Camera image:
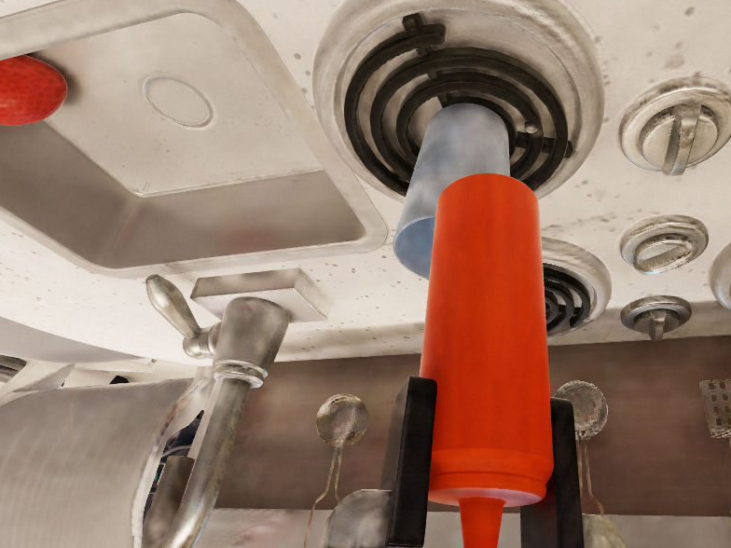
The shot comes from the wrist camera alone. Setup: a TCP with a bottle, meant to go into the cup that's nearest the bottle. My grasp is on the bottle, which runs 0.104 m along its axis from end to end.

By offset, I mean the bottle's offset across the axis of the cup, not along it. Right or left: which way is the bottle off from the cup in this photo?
It's off to the right.
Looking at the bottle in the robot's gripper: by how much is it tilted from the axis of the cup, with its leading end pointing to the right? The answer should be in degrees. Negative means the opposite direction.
-1
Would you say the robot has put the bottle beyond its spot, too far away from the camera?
No
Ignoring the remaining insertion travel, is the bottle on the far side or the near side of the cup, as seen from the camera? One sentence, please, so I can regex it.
It is on the near side.
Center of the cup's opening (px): (454, 253)
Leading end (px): (488, 207)
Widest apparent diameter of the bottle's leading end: 102 px
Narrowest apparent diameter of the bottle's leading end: 68 px
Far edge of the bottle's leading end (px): (484, 238)
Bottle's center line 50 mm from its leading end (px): (484, 347)
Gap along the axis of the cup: 5.0 mm
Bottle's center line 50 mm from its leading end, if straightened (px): (481, 348)
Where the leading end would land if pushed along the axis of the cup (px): (488, 195)
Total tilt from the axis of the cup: 1°
